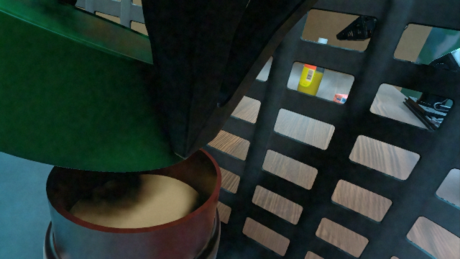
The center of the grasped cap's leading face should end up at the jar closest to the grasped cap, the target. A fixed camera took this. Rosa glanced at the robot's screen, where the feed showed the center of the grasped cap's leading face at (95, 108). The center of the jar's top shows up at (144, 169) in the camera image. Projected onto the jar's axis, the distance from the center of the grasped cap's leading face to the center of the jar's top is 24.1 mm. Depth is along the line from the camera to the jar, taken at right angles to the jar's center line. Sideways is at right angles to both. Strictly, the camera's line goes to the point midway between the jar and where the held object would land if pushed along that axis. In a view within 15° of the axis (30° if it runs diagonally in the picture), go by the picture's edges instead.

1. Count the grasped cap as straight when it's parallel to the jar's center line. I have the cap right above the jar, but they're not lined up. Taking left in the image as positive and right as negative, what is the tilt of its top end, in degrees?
-15°
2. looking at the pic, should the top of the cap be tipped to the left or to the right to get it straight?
left
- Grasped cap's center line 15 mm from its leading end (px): (107, 61)
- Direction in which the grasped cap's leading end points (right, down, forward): [-0.40, 0.87, 0.29]
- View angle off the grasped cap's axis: 68°
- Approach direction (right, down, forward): [-0.17, 0.89, 0.41]
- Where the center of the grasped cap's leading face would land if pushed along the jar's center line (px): (99, 172)
